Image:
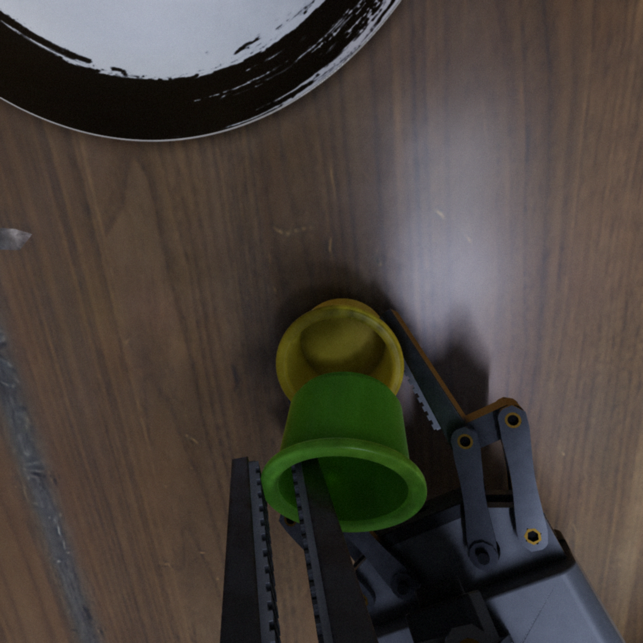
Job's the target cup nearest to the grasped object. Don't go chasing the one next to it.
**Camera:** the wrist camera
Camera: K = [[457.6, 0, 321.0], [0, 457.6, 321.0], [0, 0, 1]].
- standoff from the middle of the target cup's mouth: 31.5 mm
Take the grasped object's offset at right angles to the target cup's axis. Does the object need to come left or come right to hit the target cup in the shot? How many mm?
Left, 3.9 mm
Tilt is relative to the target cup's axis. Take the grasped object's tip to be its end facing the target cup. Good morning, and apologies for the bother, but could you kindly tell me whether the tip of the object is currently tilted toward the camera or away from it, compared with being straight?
Toward
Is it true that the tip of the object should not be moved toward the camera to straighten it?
Yes
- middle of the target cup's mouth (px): (338, 368)
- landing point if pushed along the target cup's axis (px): (347, 369)
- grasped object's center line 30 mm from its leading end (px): (342, 482)
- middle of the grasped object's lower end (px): (345, 405)
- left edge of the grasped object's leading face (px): (295, 402)
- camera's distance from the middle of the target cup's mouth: 19.6 cm
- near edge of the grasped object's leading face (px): (349, 371)
